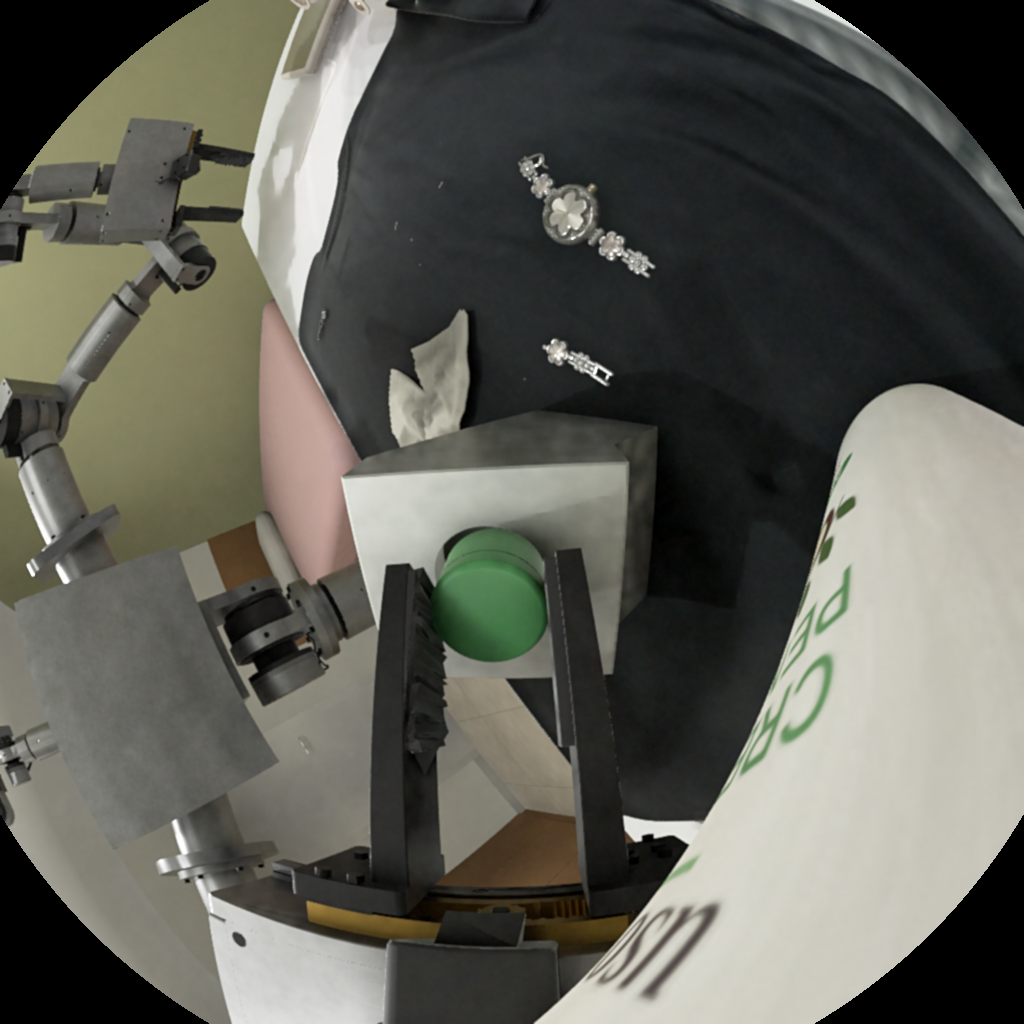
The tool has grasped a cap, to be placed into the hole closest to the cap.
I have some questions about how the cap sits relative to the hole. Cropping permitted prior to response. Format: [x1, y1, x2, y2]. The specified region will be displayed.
[380, 470, 580, 670]
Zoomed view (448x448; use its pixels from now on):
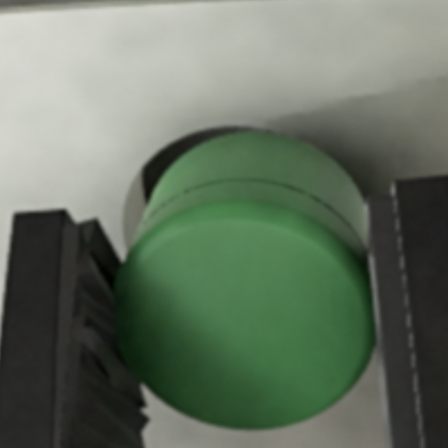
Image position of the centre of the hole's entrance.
x=241, y=235
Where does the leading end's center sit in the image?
x=257, y=237
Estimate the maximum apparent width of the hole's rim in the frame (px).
241 px
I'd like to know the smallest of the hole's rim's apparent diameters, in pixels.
204 px
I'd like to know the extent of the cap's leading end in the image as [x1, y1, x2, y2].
[146, 130, 370, 333]
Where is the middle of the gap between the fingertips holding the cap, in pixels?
x=242, y=252
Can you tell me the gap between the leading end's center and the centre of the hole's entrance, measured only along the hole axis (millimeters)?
3.1 mm
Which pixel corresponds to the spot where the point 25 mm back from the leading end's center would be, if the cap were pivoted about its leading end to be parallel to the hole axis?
x=241, y=346
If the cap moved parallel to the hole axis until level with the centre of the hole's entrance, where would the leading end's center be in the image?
x=259, y=226
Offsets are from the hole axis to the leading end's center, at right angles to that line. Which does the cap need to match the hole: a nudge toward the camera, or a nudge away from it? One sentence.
It needs a nudge away from the camera.
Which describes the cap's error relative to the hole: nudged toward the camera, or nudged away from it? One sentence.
It's nudged toward the camera.
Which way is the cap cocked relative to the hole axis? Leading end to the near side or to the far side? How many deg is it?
Far side, 6°
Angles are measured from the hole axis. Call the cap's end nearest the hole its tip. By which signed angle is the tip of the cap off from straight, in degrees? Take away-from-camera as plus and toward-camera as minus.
+6°
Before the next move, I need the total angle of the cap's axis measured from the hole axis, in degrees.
6°
